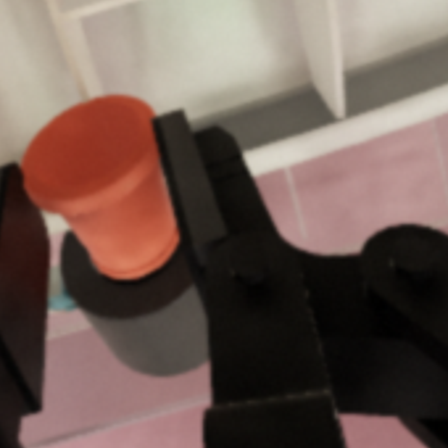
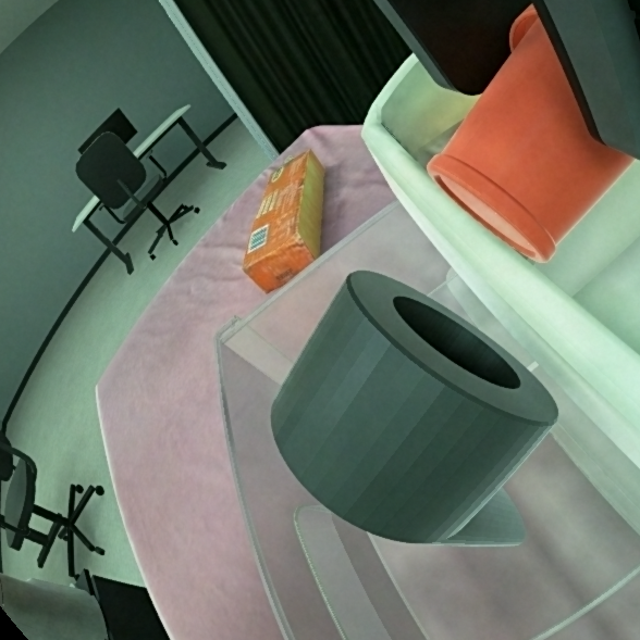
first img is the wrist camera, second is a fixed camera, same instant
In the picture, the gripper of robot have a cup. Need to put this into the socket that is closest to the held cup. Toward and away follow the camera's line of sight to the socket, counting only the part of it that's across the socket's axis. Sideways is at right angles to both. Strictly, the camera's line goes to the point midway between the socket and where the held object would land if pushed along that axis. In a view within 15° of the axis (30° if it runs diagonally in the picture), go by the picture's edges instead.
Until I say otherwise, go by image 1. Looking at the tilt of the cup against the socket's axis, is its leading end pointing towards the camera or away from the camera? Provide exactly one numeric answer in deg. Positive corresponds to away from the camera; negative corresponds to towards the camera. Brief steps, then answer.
If it were straight, the cup would be seen about 39° from end-on
It's seen about 45° from end-on
Its rear end leans 45 - 39 = 6° away from the camera, so its leading end points towards the camera
=> -6
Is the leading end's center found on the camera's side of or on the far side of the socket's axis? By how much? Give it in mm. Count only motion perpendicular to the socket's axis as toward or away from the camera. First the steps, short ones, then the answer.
Image 1: leading end at [136, 238], socket at [136, 235]
Image 2: leading end at [484, 217], socket at [458, 340]
Let g be the gap along the axis, d the offset away from image 1's camera, and s the offset to the right in image 1
s ≈ -0.4 mm
In image 1 it looks -0.5 mm out along the axis: 0.64 g + 0.77 d = -0.5
In image 2 it looks 15.6 mm out along the axis: 0.98 g + 0.21 d - 0.08 s = 15.6
Solving: g = 19.5 mm, d = -16.9 mm
=> Camera's side, 16.9 mm
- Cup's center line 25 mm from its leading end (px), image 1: [95, 158]
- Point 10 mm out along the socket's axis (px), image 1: [123, 212]
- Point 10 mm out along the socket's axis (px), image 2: [490, 294]
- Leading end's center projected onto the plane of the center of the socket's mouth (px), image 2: [405, 332]
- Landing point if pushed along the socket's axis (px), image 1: [163, 285]
